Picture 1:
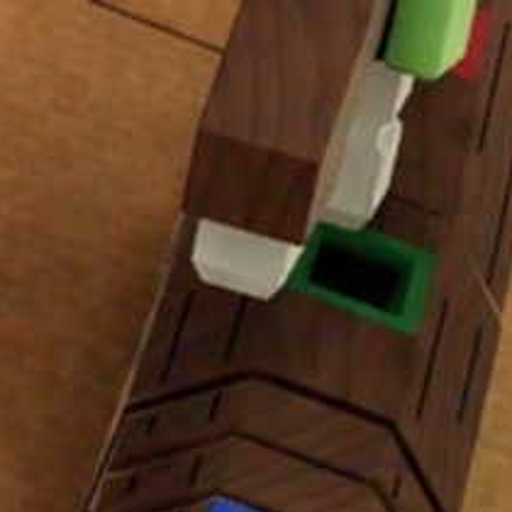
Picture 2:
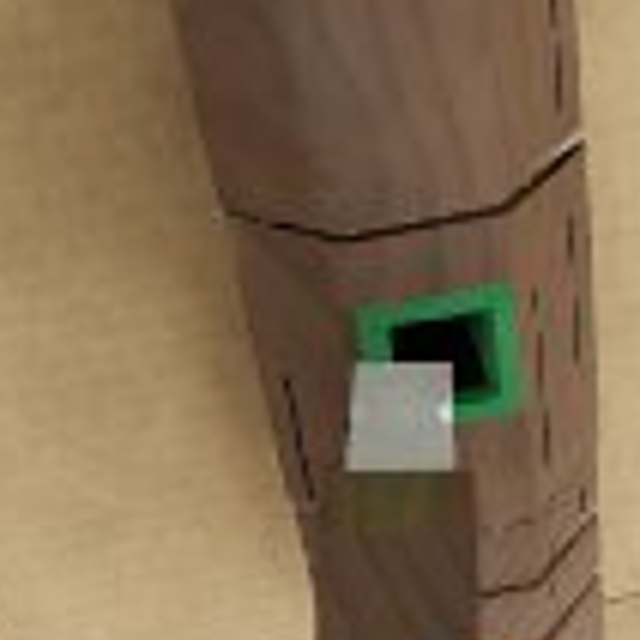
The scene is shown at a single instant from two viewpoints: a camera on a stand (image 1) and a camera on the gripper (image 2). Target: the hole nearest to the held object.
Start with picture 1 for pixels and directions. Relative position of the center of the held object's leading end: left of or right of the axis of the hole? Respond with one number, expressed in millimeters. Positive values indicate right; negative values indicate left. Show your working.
Leading end at [335, 211], hole at [358, 269]
Gap along the axis ≈ 6.9 mm
Pushed straight in, it lands at [319, 248]
Its miss has a component of 44.7 px left
Scale that way ≈ 6.92 px/mm
Offset = 44.7 / 6.92 = 6.5 mm
Answer: -6.5
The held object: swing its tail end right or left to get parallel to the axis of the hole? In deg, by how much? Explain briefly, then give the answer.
Leading end at [335, 211]
30 mm back along its center line: [376, 25]
If it were straight, that would be at [405, 47]
The difference has a component of 35.6 px left
At about 7.16 px/mm, that's 35.6 / 7.16 = 5.0 mm
Its tail end leans asin(5.0 / 30) = 10° that way, so its leading end points right
Answer: right, 10 degrees
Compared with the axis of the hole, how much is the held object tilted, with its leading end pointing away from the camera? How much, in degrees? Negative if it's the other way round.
-7
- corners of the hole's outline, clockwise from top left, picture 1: [320, 225], [411, 260], [397, 314], [305, 278]
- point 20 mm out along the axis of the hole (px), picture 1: [405, 163]
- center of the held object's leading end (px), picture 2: [403, 392]
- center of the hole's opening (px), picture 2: [442, 363]
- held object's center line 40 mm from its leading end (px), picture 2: [400, 572]
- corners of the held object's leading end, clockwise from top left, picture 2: [363, 358], [441, 357], [442, 425], [365, 426]
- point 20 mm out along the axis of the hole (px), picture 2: [472, 450]
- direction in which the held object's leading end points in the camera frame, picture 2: [0.01, -0.49, 0.87]
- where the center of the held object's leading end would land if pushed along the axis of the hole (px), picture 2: [394, 363]
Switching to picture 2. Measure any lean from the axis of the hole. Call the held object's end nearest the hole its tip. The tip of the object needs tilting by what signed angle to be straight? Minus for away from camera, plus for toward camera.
+8°
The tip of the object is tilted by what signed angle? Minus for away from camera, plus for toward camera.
-8°
